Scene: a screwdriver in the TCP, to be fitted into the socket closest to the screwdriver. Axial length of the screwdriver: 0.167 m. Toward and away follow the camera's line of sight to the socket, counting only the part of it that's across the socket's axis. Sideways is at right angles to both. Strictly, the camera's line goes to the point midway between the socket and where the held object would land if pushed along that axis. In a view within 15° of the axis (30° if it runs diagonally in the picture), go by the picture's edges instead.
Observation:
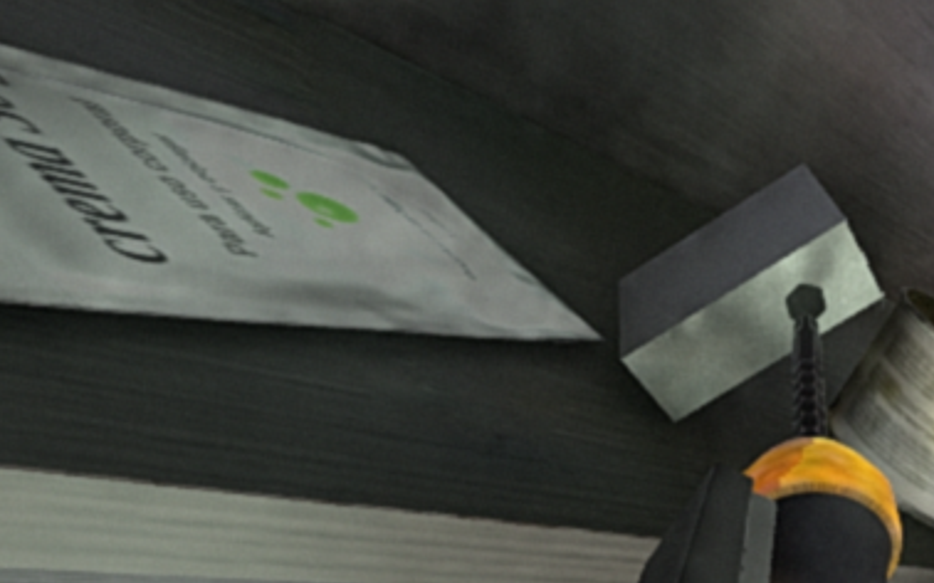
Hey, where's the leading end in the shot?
[805, 315]

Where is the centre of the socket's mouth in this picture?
[806, 303]

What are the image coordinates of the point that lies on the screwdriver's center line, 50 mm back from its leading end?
[810, 437]

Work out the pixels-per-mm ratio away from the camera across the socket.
4.2

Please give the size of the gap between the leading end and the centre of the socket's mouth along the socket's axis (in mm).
4 mm

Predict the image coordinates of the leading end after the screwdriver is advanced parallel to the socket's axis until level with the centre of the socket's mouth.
[802, 307]

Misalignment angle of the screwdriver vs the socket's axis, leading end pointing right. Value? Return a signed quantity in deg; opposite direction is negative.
10
